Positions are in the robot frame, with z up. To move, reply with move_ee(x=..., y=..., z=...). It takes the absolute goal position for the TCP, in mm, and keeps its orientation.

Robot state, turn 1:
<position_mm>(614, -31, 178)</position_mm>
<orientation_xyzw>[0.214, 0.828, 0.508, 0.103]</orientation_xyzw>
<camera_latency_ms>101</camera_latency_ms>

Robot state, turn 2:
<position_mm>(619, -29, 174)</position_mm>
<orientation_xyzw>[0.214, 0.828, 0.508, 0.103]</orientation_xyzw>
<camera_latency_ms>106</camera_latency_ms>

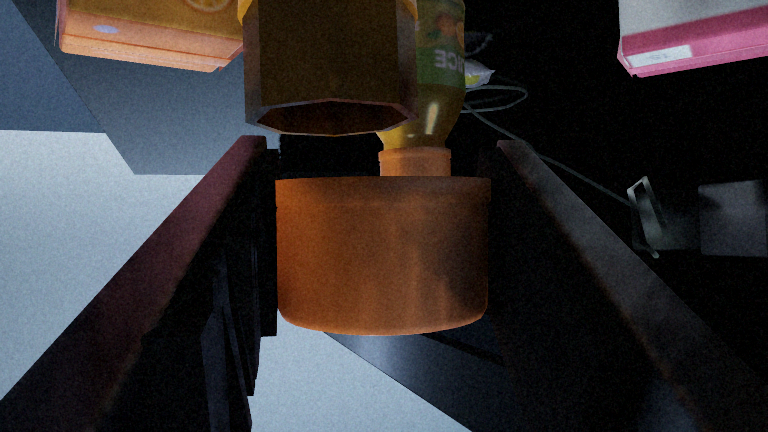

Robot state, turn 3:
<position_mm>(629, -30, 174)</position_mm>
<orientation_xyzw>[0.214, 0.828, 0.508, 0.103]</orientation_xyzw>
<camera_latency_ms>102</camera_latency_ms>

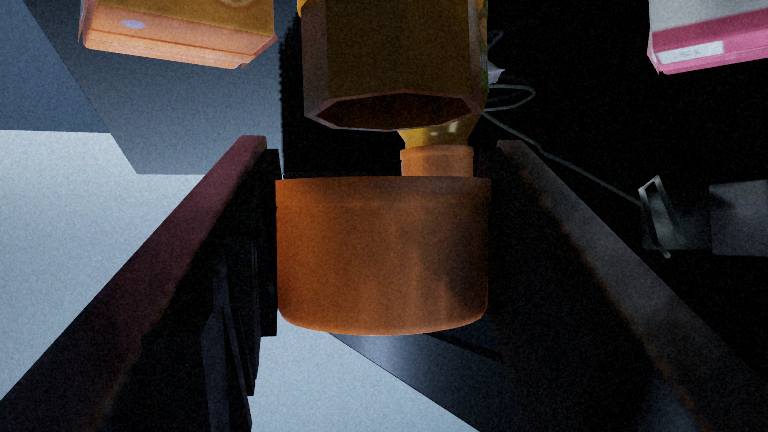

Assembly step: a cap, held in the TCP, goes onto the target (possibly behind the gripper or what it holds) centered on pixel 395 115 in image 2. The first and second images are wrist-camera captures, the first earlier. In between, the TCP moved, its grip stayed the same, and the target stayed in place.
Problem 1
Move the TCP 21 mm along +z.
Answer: move_ee(x=629, y=-30, z=195)
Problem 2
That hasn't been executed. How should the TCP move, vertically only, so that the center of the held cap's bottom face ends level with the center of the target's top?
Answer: move_ee(x=629, y=-30, z=165)
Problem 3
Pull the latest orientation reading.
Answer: [0.214, 0.828, 0.508, 0.103]
